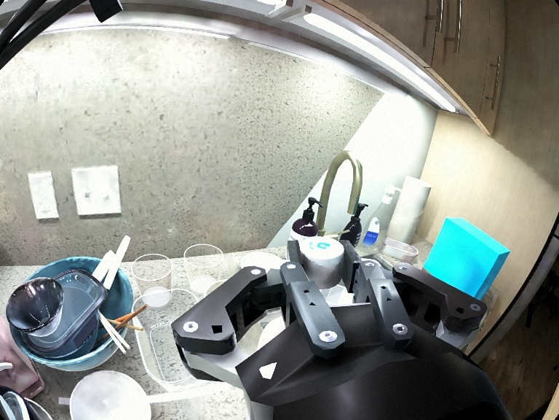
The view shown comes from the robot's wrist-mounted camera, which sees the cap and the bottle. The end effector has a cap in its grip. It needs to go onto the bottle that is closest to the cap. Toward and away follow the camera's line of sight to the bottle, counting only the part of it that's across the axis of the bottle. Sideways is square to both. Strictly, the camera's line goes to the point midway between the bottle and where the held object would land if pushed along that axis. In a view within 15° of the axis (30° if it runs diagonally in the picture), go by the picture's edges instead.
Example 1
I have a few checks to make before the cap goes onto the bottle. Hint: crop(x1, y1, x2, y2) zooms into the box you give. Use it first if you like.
crop(250, 200, 390, 340)
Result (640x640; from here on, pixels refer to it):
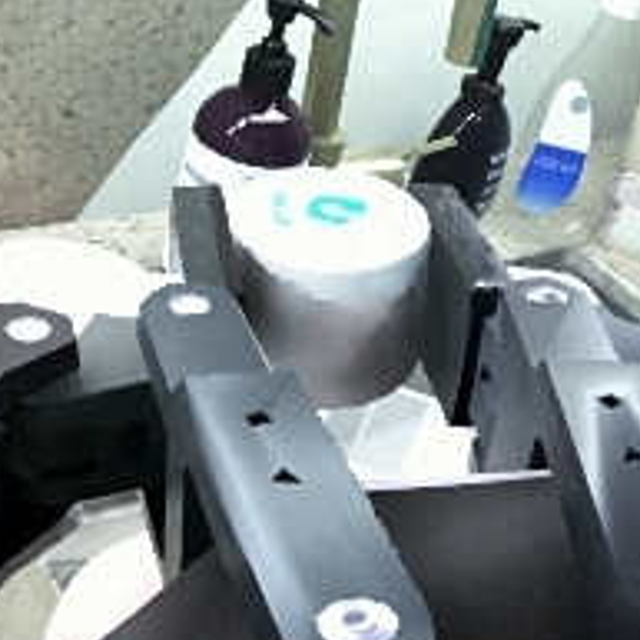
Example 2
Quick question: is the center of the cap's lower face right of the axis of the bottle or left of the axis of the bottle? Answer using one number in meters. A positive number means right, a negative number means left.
-0.0171
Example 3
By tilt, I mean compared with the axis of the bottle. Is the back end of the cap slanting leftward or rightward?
It slants leftward.
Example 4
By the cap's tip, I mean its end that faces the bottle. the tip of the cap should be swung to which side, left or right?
left
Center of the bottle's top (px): (394, 434)
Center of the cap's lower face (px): (314, 344)
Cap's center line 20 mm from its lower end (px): (327, 233)
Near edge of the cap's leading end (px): (285, 408)
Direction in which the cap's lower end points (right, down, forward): [-0.02, 0.93, 0.36]
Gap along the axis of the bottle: 0.0142 m
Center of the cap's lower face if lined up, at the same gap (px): (422, 368)
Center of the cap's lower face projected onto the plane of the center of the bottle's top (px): (290, 411)
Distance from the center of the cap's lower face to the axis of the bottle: 0.0175 m
